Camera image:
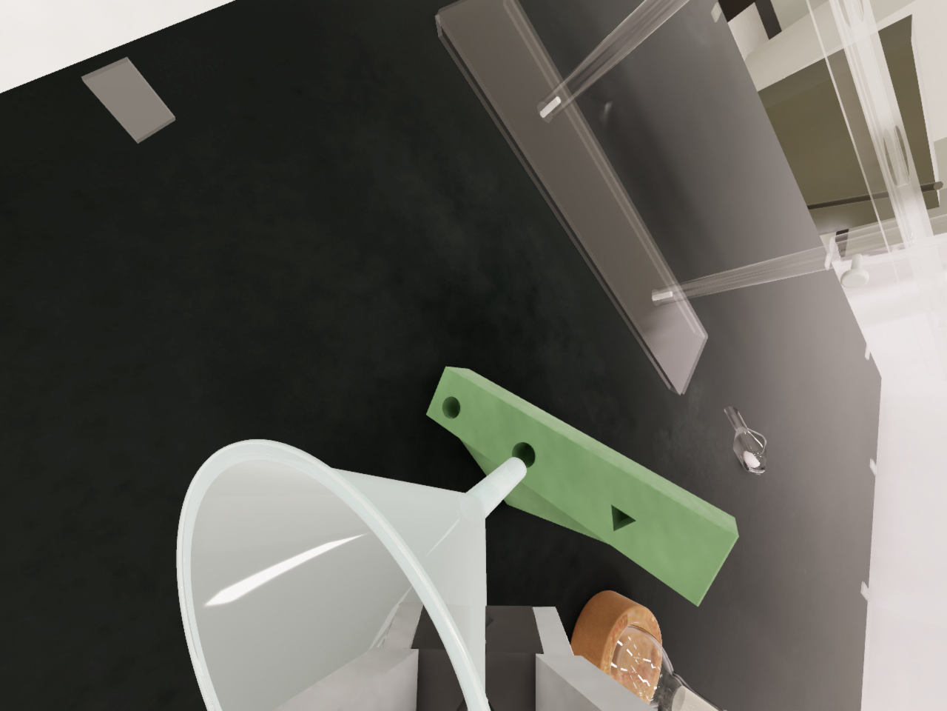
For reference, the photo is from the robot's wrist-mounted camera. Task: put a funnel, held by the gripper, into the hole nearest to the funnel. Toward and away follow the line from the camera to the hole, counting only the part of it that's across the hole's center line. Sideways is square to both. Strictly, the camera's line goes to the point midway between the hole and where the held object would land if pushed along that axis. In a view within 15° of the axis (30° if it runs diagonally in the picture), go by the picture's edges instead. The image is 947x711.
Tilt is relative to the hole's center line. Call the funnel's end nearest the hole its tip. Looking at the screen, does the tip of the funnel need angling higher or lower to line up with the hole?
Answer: Lower
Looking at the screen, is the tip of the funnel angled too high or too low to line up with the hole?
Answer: Too high
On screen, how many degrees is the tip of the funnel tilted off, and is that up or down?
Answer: 11°, up
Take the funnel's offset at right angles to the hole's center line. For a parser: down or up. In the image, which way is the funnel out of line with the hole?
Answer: down
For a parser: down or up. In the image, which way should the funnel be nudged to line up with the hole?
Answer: up
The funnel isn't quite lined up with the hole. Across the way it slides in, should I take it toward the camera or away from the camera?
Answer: away
